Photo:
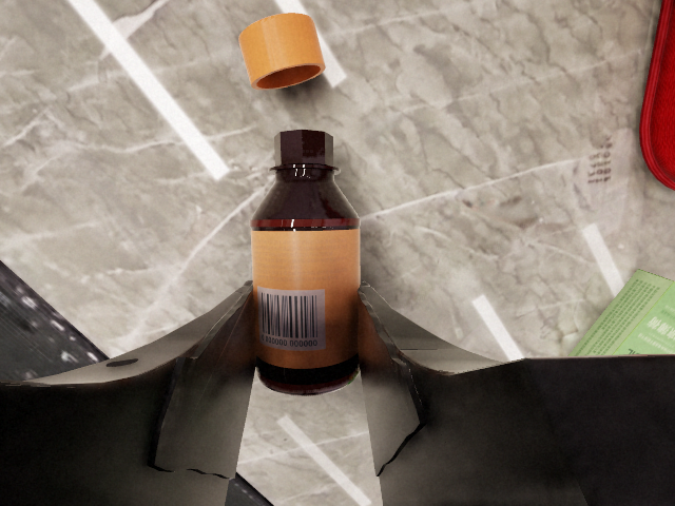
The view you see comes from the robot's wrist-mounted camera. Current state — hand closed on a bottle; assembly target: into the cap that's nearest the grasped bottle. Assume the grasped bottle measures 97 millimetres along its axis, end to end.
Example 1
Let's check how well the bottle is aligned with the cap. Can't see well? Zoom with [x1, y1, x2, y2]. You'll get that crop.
[50, 40, 440, 430]
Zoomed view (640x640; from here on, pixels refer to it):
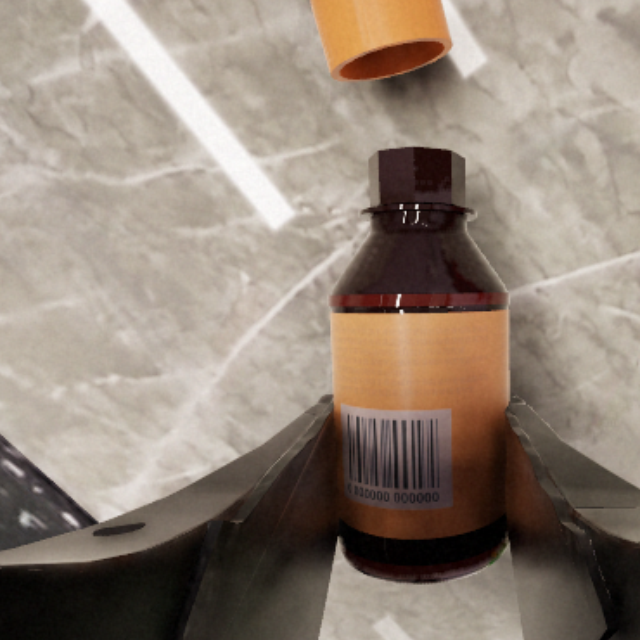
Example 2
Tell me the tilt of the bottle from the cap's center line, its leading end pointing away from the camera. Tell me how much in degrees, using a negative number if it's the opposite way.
10
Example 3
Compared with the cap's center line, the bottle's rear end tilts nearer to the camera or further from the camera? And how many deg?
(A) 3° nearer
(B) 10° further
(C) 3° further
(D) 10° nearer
D
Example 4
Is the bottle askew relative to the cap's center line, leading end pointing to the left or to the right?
right
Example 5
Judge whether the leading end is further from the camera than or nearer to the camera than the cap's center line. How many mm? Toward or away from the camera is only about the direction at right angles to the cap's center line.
further, 2 mm
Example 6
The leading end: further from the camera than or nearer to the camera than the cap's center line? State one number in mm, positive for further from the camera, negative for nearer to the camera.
2
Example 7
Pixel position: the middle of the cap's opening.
(392, 61)
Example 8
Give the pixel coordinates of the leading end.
(416, 157)
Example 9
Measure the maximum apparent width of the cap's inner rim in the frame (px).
108 px
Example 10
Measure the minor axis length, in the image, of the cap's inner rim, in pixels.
28 px
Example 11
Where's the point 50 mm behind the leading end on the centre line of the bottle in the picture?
(421, 365)
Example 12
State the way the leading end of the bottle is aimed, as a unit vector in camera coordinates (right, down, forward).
[-0.01, -0.99, -0.11]
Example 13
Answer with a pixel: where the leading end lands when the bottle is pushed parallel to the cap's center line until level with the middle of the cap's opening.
(391, 63)
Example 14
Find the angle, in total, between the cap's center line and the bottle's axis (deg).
17°
